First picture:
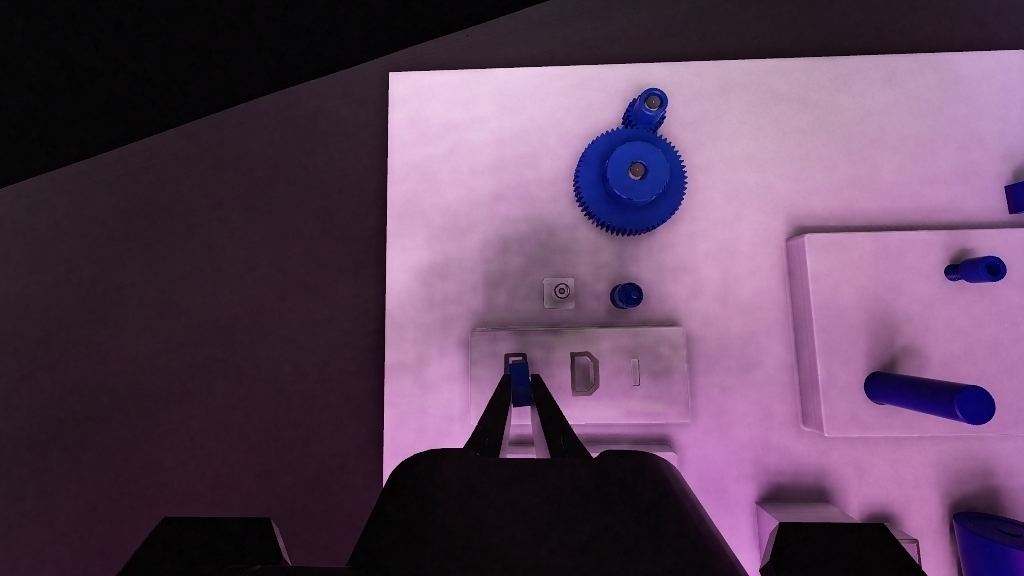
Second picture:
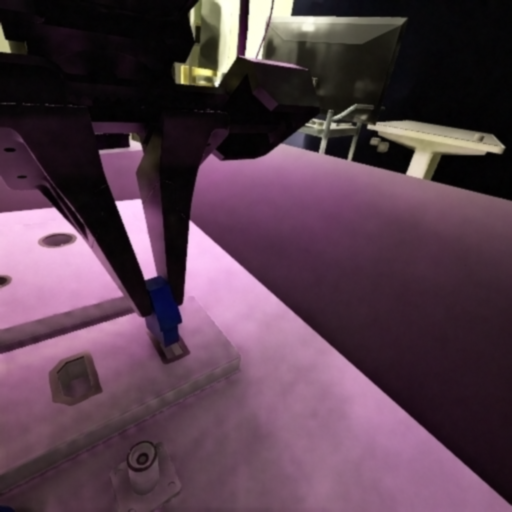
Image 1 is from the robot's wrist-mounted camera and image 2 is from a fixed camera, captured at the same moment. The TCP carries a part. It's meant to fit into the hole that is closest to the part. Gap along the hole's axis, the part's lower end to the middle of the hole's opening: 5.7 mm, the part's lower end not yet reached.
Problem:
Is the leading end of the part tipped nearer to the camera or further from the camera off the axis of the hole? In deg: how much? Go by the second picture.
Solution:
nearer, 8°

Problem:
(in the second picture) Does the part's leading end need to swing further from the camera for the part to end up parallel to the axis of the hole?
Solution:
yes

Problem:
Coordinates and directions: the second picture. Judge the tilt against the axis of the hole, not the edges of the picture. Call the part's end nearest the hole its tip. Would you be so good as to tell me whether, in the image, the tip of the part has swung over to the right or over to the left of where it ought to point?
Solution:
It has swung 5° over to the right.

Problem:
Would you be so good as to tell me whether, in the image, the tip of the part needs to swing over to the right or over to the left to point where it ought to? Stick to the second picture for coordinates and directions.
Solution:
It needs to swing 5° over to the left.

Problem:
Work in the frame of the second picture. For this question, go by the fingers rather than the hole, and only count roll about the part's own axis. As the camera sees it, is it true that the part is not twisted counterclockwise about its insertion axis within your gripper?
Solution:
No

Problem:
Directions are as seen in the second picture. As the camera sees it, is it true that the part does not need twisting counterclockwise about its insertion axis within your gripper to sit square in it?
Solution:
Yes

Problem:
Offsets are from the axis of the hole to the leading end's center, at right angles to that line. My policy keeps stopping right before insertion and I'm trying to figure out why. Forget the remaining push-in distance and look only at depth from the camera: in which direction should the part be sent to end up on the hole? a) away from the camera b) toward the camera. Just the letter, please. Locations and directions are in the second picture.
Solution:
a

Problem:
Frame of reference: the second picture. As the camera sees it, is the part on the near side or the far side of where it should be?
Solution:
the near side

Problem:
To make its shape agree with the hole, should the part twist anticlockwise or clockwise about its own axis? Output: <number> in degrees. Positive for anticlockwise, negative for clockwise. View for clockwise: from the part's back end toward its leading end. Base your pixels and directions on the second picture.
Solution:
-6

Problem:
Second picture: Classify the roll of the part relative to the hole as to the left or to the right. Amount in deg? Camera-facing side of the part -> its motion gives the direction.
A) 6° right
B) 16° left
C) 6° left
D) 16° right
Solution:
A
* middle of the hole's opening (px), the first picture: (515, 375)
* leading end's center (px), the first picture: (520, 376)
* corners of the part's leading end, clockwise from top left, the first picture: (511, 360), (524, 358), (528, 393), (515, 394)
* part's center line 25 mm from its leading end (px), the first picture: (521, 395)
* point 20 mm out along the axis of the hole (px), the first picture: (515, 382)
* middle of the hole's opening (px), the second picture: (167, 341)
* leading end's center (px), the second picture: (162, 334)
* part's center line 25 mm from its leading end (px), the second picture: (155, 284)
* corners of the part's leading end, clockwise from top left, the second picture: (146, 327), (160, 321), (179, 341), (165, 348)
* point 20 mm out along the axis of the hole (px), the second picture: (166, 307)
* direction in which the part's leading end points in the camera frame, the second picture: [-0.01, 0.92, 0.40]
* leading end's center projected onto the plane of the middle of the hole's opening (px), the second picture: (162, 343)
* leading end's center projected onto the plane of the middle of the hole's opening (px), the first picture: (519, 374)
